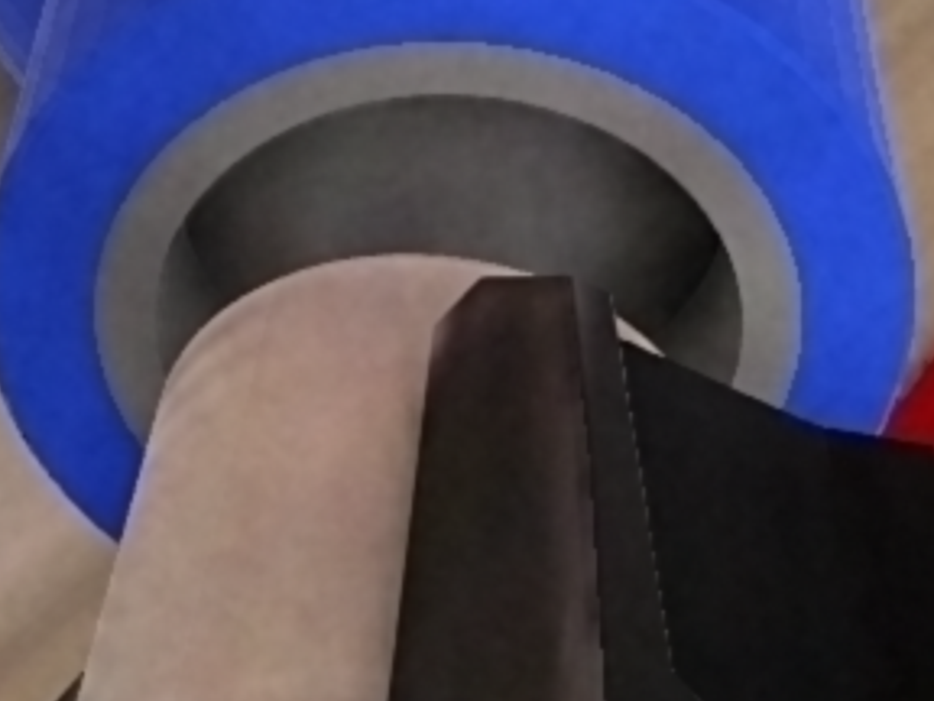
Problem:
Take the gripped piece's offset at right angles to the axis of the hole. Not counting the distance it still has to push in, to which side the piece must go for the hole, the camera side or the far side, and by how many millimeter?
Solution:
To the camera side, 2 mm.
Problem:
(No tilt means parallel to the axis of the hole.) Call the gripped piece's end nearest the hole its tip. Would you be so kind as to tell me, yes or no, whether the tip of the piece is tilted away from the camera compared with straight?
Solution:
No
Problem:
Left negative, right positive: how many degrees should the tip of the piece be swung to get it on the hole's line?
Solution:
-5.0°
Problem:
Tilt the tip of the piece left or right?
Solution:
Left
